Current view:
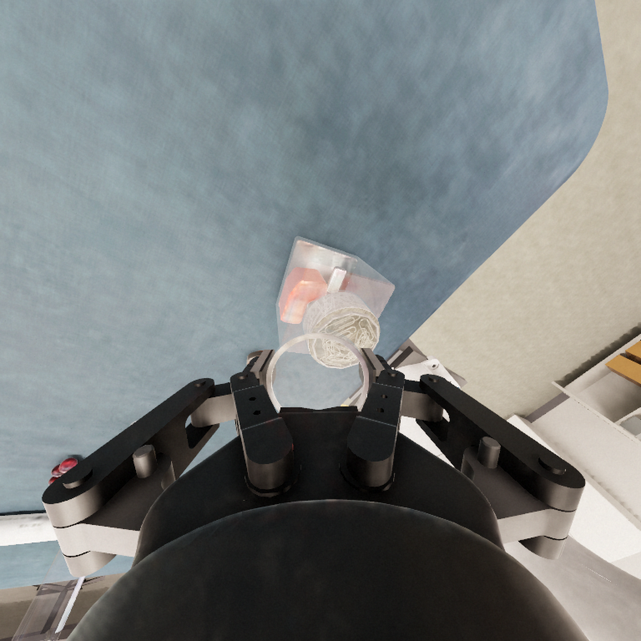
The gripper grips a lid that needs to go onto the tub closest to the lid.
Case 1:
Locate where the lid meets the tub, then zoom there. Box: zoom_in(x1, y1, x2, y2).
zoom_in(190, 250, 420, 480)
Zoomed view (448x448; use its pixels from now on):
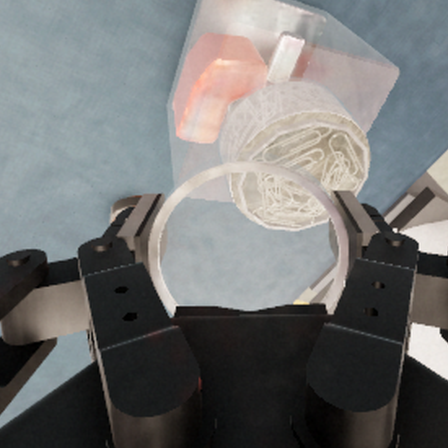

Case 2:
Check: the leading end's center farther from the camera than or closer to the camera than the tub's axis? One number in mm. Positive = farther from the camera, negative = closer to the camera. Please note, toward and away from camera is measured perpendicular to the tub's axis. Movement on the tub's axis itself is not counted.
-10.1

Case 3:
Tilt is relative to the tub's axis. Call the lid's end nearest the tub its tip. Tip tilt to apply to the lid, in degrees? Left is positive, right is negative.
+4°

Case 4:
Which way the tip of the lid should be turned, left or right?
It should be turned to the left.

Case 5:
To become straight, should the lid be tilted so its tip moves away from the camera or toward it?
It should be tilted so its tip moves toward the camera.

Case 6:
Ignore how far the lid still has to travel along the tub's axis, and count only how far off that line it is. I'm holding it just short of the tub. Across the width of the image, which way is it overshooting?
To the left.

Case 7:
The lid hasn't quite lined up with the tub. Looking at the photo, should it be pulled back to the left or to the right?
It should be pulled back to the right.

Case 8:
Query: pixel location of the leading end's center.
(248, 240)

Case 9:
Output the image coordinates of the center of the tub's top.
(305, 181)

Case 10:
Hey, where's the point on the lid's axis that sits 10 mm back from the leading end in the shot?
(249, 255)

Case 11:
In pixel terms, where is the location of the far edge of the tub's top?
(319, 225)

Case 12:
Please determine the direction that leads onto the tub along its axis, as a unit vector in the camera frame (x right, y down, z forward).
[-0.22, -0.53, 0.82]

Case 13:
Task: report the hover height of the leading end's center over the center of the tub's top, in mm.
26.8

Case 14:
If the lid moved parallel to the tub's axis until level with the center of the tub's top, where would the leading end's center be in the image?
(234, 189)

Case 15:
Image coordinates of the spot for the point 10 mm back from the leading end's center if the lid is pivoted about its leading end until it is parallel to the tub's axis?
(255, 264)
